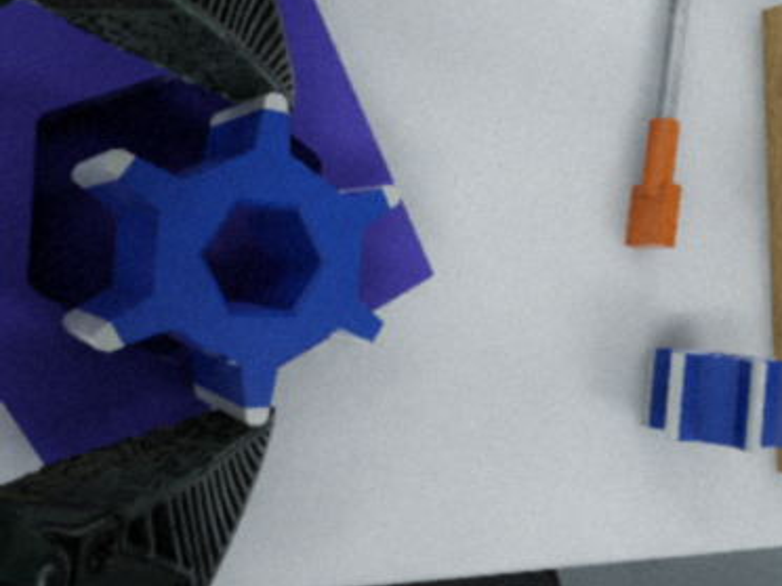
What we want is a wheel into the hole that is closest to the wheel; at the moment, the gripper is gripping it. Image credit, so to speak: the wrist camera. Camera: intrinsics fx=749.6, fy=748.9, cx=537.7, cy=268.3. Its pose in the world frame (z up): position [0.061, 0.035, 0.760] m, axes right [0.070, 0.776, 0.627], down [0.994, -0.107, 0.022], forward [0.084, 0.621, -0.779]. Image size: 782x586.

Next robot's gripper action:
Move the wheel 4.6 mm left and 10.2 mm up in the image. Then push it straight in.
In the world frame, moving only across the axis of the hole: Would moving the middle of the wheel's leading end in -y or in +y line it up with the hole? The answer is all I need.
-y
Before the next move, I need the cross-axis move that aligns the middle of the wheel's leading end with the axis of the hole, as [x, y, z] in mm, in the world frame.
[-10.6, -3.6, 0.0]
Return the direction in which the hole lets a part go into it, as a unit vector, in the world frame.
[0.00, 0.00, -1.00]
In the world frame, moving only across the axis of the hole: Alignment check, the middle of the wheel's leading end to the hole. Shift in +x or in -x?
-x
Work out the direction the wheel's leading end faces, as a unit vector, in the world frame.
[-0.01, -0.02, -1.00]
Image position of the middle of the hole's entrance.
[190, 215]
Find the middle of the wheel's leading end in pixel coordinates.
[213, 255]
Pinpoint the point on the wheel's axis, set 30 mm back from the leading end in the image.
[255, 258]
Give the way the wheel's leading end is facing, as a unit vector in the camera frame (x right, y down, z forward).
[-0.65, -0.03, 0.76]
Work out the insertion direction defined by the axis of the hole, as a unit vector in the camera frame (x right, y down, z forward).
[-0.63, -0.02, 0.78]
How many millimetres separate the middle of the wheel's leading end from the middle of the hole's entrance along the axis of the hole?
Can't tell exactly when looking along the axis: probably 0 to 14 mm. A side view would settle it.
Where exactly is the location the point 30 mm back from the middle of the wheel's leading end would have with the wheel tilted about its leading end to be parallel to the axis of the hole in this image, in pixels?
[252, 257]
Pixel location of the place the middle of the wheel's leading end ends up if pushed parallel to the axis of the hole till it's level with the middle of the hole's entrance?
[210, 255]
